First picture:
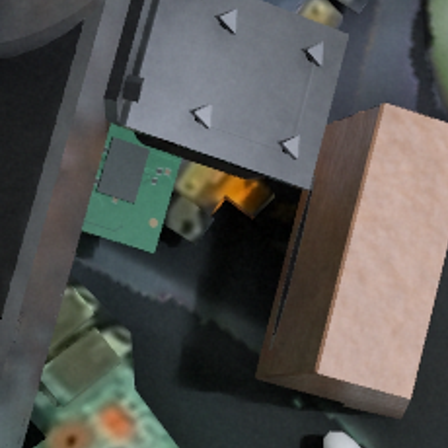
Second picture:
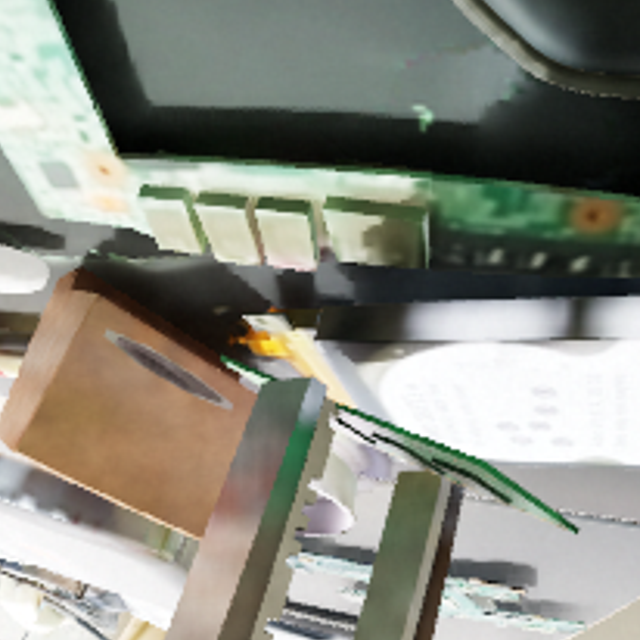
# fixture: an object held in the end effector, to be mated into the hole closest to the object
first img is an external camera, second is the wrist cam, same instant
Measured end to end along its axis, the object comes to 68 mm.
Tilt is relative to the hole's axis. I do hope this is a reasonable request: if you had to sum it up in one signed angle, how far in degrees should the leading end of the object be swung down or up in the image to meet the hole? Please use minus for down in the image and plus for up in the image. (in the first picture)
+2°
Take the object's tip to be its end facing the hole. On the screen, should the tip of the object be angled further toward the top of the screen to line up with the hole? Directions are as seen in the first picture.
Yes
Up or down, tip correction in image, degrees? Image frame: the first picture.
Up 2°
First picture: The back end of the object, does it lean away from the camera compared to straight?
No
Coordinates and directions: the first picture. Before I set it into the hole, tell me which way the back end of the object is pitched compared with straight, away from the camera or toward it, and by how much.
Toward the camera by 3°
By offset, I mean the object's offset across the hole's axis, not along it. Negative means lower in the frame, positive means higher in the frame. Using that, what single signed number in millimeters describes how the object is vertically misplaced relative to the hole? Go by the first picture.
+8 mm
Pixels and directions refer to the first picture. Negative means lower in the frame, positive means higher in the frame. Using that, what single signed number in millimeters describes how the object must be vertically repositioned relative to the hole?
-8 mm
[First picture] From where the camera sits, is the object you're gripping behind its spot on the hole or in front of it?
Behind
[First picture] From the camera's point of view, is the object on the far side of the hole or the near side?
The far side
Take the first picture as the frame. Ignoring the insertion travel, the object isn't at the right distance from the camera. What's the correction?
Bring it closer to the camera.
